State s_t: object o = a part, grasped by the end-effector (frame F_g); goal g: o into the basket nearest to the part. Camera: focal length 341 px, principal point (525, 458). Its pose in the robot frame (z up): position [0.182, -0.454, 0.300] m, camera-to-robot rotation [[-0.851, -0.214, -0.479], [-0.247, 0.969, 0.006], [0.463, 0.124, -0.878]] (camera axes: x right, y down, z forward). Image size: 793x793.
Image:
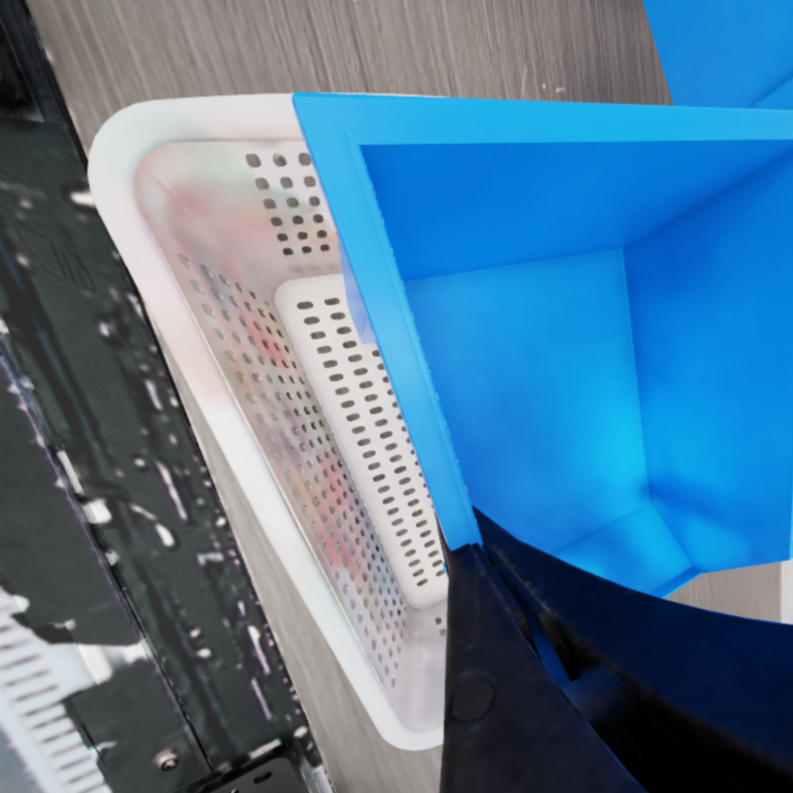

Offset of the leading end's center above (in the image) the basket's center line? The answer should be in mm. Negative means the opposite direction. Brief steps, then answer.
Leading end at (543, 423), basket at (508, 438)
Gap along the axis ≈ 13.0 mm
Pushed straight in, it lands at (533, 422)
Its miss has a component of 19.2 px up in the image
Scale that way ≈ 1.56 px/mm
Offset = 19.2 / 1.56 = 12.3 mm
Final answer: 12.3

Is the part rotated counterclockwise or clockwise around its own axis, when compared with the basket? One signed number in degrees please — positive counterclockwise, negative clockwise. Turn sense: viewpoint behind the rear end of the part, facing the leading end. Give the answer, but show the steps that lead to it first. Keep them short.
Across its leading end, its midline runs from (509, 261) to (568, 544)
Matched to the basket, that would run from (505, 262) to (571, 542)
So it's rolled about 1° clockwise
Final answer: -1

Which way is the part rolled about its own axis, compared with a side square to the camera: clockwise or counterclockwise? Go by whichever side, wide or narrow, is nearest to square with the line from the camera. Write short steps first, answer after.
Across its leading end, its midline runs from (509, 261) to (568, 544)
Square to the camera, that would run from (583, 274) to (506, 557)
So it's rolled about 30° counterclockwise
Final answer: Counterclockwise

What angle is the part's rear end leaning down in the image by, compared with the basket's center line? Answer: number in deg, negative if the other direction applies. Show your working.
Leading end at (543, 423)
50 mm back along its center line: (591, 436)
If it were straight, that would be at (595, 426)
The difference has a component of 9.9 px down in the image
At about 2.06 px/mm, that's 9.9 / 2.06 = 4.8 mm
Its rear end leans asin(4.8 / 50) = 6° that way, so its leading end points up in the image
Final answer: 6

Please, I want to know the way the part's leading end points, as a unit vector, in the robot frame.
[-0.01, -0.10, -1.00]

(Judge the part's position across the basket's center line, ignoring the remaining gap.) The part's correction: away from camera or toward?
Toward the camera.

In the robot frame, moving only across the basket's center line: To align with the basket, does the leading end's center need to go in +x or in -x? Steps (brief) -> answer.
Move down in the image ≈ 12.3 mm, along [-0.15, 0.99, 0.00]
Move away from the camera ≈ -15.9 mm, along [-0.99, -0.15, 0.00]
x: 12.3 × -0.15 + -15.9 × -0.99 = 13.9 mm
Final answer: +x

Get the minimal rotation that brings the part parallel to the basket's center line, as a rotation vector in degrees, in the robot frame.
[6, 0, 0]

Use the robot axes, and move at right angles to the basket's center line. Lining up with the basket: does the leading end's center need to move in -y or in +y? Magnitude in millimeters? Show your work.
Move down in the image ≈ 12.3 mm, along [-0.15, 0.99, 0.00]
Move away from the camera ≈ -15.9 mm, along [-0.99, -0.15, 0.00]
y: 12.3 × 0.99 + -15.9 × -0.15 = 14.6 mm
Final answer: +y, 14.6 mm

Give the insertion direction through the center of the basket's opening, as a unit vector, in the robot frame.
[0.00, 0.00, -1.00]

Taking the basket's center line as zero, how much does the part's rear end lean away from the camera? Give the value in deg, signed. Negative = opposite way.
-1

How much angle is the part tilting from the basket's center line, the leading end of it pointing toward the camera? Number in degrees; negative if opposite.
-1

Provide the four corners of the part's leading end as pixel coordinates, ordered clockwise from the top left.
(340, 287), (631, 243), (656, 499), (455, 601)

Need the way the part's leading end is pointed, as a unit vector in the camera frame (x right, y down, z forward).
[-0.43, -0.22, 0.88]

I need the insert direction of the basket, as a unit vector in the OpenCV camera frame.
[-0.46, -0.12, 0.88]

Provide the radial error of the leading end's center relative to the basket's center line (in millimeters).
20.1 mm
